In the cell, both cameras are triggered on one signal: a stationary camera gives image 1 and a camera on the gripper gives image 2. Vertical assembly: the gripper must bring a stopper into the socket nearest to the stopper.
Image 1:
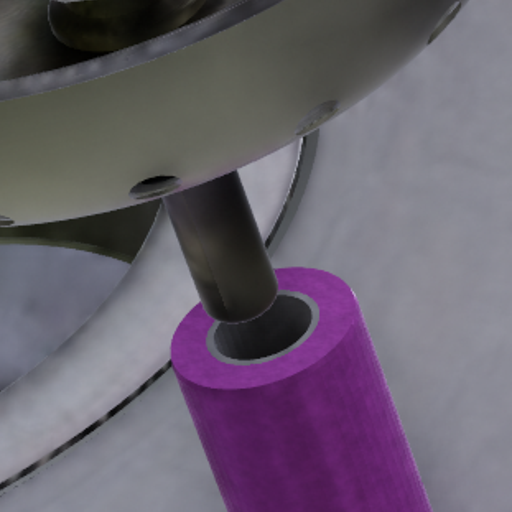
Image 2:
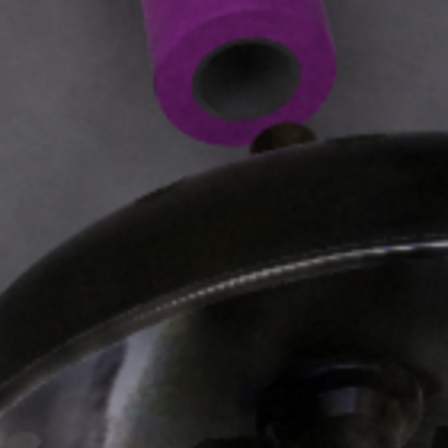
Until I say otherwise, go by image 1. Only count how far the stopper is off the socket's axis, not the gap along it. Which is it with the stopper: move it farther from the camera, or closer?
Move it farther from the camera, 4.1 mm.
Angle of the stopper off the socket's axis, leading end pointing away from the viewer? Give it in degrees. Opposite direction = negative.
0.2
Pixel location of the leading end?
[244, 305]
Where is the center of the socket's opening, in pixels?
[262, 327]
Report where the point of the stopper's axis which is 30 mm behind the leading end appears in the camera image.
[141, 26]
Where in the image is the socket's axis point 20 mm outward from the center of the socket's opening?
[195, 145]
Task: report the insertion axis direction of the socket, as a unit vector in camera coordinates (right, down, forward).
[0.24, 0.79, 0.57]
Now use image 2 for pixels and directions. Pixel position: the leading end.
[282, 142]
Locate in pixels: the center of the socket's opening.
[245, 80]
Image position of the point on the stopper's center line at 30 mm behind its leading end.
[332, 385]
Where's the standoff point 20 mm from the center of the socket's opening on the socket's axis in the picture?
[274, 230]
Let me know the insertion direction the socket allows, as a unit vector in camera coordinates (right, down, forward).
[-0.03, -0.78, 0.63]
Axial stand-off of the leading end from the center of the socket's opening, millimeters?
5.6 mm
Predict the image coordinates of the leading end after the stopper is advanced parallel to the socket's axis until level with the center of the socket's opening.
[274, 102]
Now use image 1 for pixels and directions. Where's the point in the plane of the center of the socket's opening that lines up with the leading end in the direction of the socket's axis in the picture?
[263, 355]
